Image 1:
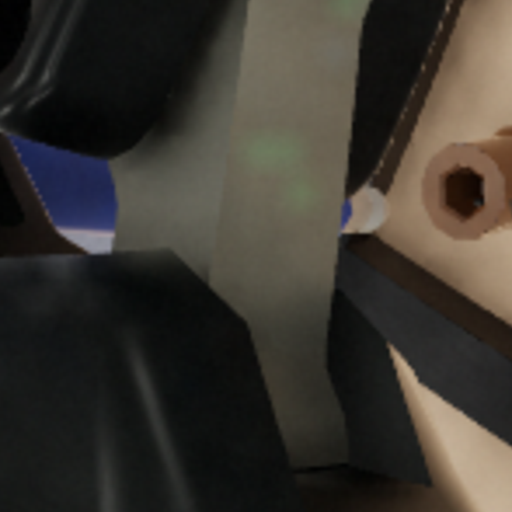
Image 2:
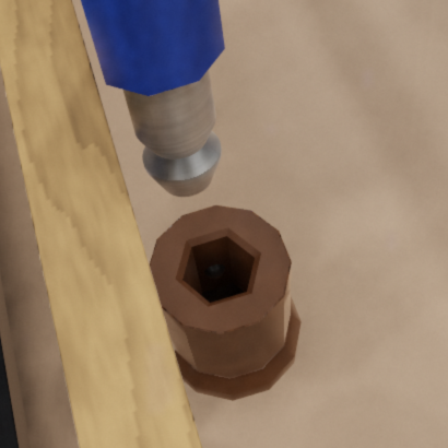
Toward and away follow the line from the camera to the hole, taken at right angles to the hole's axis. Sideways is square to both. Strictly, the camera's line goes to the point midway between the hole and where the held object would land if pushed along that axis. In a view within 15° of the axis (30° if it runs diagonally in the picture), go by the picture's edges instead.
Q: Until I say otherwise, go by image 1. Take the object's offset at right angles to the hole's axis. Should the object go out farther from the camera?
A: No
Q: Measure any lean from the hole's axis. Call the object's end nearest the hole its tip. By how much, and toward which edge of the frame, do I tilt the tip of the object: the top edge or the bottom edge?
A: 9° toward the top edge
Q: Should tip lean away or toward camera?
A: toward
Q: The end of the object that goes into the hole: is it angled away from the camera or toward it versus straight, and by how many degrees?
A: Away from the camera, 6°
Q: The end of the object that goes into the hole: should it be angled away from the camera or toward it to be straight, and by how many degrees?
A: Toward the camera, 6°
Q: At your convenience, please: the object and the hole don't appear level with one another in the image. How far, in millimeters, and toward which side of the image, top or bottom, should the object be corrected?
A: Toward the bottom, 1.7 mm
